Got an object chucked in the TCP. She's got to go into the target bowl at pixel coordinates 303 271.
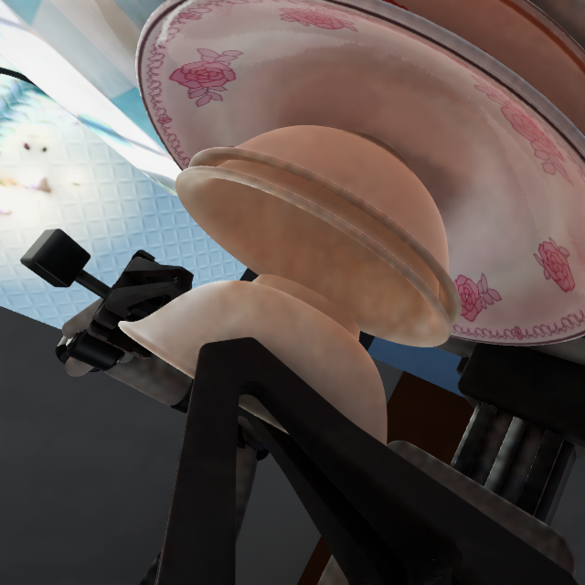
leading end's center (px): [307, 306]
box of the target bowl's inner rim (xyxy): [183, 177, 435, 339]
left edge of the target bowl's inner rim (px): [187, 204]
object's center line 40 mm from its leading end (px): [259, 392]
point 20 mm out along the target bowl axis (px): [277, 315]
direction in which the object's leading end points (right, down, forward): [0.48, -0.84, 0.26]
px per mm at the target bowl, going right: 2.5
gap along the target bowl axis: 9.2 mm
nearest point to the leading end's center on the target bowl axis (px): [291, 291]
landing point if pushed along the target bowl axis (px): [318, 287]
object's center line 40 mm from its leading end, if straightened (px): [258, 391]
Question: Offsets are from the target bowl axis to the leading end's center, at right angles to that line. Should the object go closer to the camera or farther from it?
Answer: Closer
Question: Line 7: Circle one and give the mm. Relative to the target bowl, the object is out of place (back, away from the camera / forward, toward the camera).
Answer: Back, away from the camera, 11.3 mm
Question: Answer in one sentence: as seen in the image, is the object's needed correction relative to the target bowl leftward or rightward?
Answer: Its needed correction is leftward.
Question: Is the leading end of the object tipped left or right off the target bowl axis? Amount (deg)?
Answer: left, 1 degree
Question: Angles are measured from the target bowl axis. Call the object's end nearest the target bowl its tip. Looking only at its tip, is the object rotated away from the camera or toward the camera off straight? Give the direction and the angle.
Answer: Away from the camera, 4°
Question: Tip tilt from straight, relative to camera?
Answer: 4° away from the camera.
